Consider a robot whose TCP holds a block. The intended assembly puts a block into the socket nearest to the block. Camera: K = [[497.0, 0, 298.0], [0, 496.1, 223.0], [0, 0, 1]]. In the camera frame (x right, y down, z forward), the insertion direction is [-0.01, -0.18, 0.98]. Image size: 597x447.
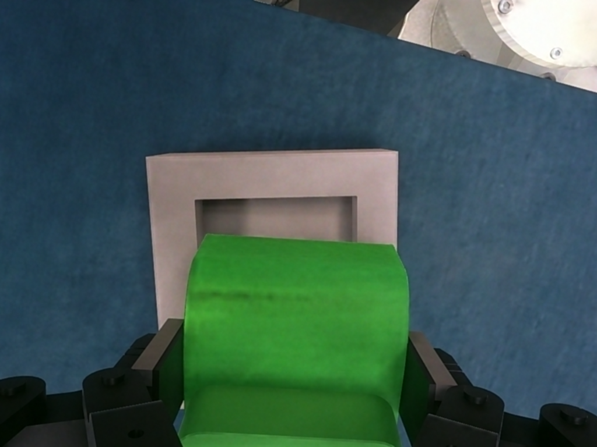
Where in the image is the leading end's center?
(294, 321)

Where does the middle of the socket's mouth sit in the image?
(278, 276)

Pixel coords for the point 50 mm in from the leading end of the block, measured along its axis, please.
(291, 419)

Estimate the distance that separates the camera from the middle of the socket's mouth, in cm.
20.6 cm

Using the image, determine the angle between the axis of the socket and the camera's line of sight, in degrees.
16°

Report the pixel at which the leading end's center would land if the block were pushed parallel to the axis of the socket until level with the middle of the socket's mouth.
(294, 293)

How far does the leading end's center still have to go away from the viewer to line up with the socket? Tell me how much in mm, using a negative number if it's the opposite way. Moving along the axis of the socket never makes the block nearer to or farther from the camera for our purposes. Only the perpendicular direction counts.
-7

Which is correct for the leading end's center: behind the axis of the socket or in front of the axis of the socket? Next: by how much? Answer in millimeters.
Behind, 7 mm

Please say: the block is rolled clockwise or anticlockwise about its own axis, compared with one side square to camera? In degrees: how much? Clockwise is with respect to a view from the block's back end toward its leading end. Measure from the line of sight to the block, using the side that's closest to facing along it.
Clockwise, 2°

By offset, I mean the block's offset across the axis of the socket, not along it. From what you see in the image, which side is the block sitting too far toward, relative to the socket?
The right

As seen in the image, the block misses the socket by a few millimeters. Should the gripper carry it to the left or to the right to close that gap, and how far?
To the left, 7 mm

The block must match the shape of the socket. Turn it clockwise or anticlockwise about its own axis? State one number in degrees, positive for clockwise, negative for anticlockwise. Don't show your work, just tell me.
-5

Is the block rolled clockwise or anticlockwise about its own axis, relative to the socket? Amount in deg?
Clockwise, 5°

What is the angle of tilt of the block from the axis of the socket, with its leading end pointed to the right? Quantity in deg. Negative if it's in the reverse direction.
1

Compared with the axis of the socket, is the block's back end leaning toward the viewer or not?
No

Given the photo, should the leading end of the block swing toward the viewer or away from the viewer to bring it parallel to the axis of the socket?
Away
